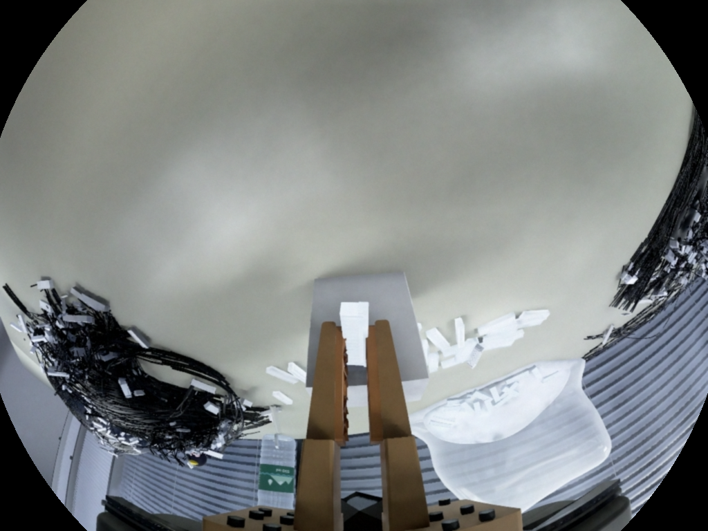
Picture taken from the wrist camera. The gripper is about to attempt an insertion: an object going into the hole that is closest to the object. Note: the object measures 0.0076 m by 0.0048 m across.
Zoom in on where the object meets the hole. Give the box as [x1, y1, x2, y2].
[310, 310, 410, 410]
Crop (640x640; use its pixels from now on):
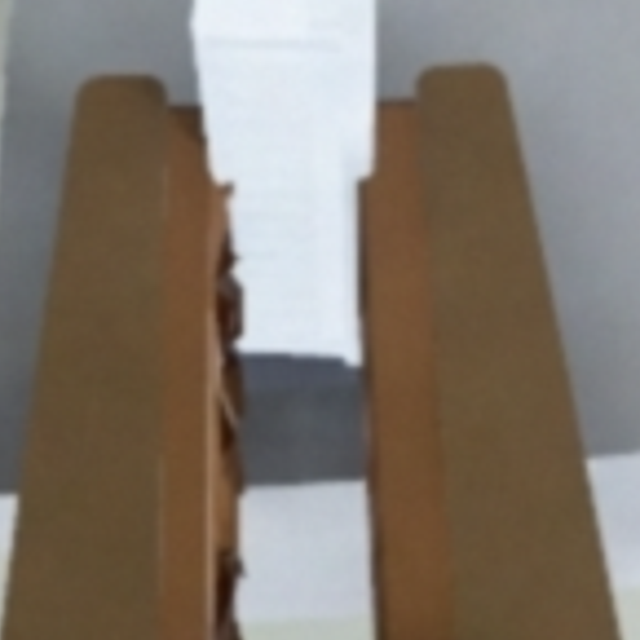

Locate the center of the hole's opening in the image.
[274, 339]

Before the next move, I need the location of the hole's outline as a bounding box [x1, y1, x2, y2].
[195, 285, 358, 394]

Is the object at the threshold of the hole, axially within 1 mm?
no

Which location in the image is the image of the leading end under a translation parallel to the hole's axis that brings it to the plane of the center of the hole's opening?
[311, 383]

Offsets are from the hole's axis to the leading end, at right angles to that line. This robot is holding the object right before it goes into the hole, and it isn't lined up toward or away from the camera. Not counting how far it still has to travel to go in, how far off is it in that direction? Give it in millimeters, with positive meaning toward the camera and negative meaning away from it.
+3 mm

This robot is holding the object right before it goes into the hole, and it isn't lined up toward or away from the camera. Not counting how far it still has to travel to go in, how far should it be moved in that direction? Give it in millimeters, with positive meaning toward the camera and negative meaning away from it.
-3 mm

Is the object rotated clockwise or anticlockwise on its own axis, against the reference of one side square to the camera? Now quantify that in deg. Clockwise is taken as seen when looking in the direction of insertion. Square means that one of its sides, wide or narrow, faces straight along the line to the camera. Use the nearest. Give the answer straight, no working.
7° clockwise

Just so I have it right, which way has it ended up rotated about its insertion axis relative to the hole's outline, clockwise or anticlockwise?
Clockwise

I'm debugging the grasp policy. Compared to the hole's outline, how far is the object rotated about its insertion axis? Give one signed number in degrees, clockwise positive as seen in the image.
6°

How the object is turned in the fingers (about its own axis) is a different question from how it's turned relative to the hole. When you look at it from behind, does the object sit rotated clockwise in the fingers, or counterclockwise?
clockwise

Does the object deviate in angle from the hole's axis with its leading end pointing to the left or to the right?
left
